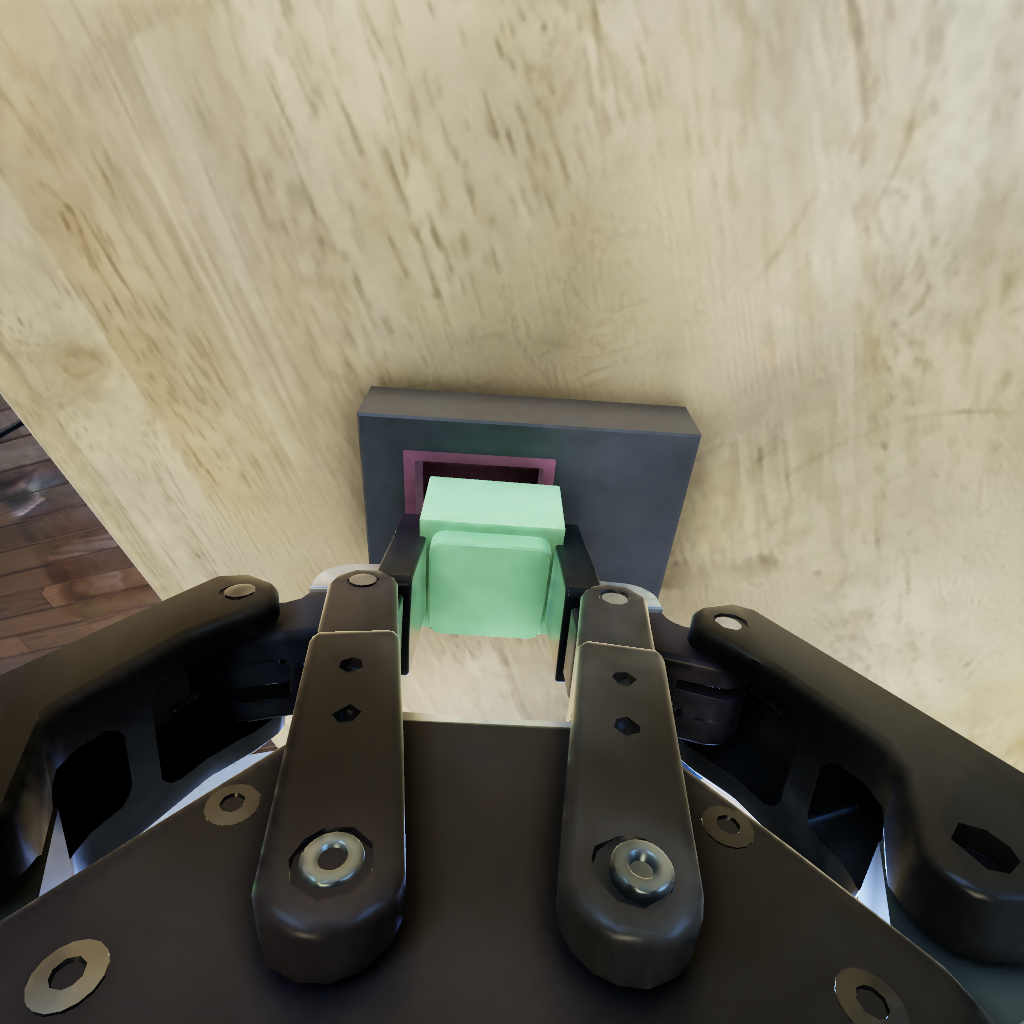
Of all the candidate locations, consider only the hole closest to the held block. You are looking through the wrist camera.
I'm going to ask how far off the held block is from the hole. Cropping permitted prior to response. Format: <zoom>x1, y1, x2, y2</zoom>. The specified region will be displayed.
<zoom>360, 380, 640, 660</zoom>
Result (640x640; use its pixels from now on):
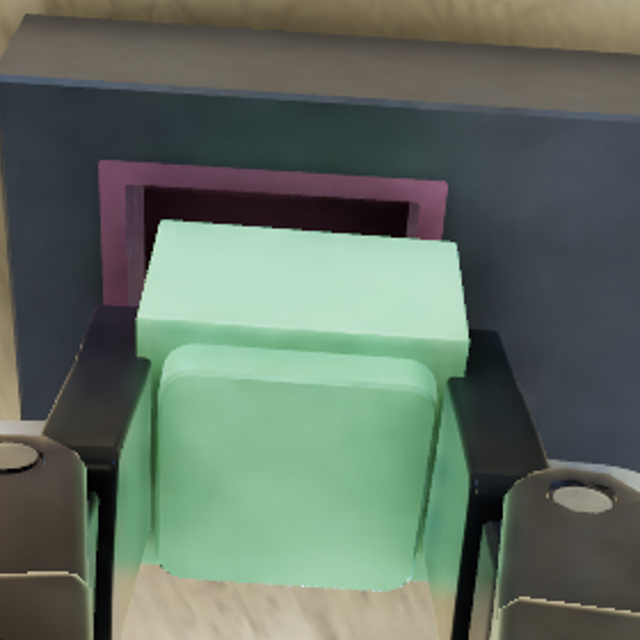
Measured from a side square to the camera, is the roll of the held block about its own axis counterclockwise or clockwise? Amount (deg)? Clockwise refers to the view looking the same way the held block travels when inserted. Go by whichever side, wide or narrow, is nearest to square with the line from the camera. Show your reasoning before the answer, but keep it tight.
Across its leading end, its midline runs from (157, 341) to (438, 361)
Square to the camera, that would run from (157, 344) to (439, 358)
So it's rolled about 1° clockwise
So: Clockwise, 1°
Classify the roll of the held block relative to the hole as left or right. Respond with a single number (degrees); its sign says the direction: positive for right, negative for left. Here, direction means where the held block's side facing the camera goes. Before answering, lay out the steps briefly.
Across its leading end, its midline runs from (157, 341) to (438, 361)
Matched to the hole, that would run from (157, 343) to (439, 359)
So it's rolled about 1° right
So: 1
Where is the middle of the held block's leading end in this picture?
(299, 351)
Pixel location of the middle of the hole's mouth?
(267, 315)
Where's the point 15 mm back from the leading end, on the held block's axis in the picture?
(294, 434)
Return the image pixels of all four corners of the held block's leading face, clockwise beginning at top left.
(159, 218), (456, 241), (422, 469), (156, 451)
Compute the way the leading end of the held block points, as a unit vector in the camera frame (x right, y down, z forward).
[0.00, -0.54, 0.84]
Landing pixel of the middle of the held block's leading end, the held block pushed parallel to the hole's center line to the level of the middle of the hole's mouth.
(301, 318)
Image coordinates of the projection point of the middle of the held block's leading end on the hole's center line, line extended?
(264, 347)
